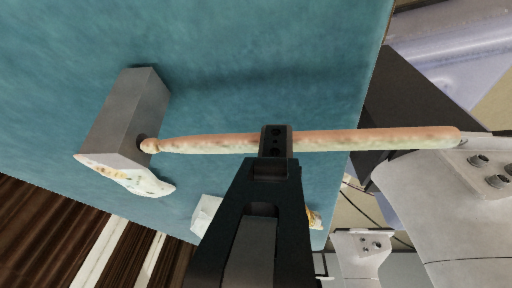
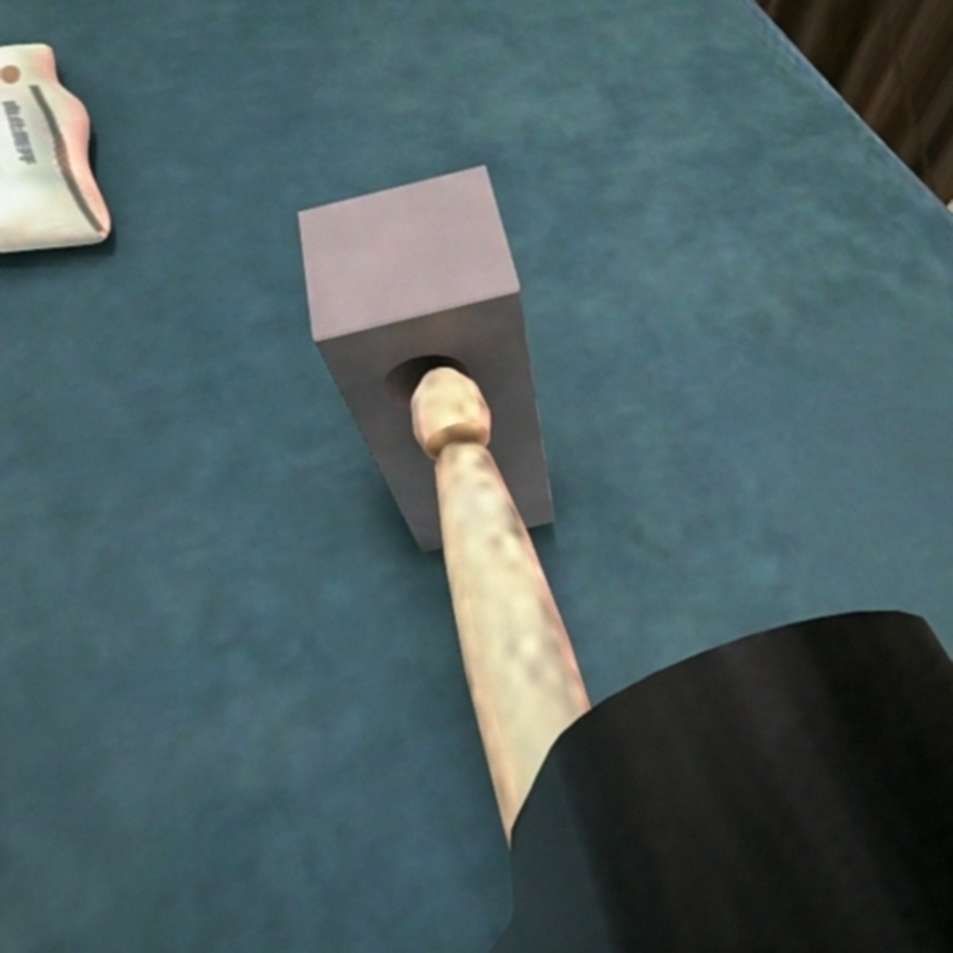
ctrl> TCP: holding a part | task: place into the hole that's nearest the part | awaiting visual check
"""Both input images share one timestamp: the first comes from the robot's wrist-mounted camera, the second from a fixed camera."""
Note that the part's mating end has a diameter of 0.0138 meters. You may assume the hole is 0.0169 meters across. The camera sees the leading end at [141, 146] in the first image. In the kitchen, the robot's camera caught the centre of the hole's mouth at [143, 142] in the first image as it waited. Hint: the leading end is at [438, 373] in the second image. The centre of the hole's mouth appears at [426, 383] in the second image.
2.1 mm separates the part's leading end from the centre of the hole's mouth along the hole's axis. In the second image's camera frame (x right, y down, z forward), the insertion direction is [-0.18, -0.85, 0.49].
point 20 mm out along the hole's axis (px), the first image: [164, 141]
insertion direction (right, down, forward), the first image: [-1.00, 0.02, 0.07]
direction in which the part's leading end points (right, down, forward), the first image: [-0.99, 0.03, 0.14]
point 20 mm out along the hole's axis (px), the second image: [443, 472]
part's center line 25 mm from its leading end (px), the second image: [469, 485]
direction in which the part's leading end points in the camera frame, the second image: [-0.24, -0.82, 0.52]
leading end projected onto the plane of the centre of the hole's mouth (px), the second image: [436, 364]
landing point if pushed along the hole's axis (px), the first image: [139, 146]

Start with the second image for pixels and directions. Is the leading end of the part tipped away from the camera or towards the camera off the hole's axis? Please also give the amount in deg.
2° away

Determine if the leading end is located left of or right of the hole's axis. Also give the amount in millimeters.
2 mm right

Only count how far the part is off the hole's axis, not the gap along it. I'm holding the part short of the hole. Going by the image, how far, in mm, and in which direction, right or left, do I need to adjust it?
2 mm, left

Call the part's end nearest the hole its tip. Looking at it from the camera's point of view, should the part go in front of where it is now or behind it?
behind

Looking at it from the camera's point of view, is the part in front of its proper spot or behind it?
front

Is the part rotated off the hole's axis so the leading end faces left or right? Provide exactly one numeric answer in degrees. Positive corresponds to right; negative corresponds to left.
-3

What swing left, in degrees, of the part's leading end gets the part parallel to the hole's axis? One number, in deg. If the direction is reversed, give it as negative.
-3
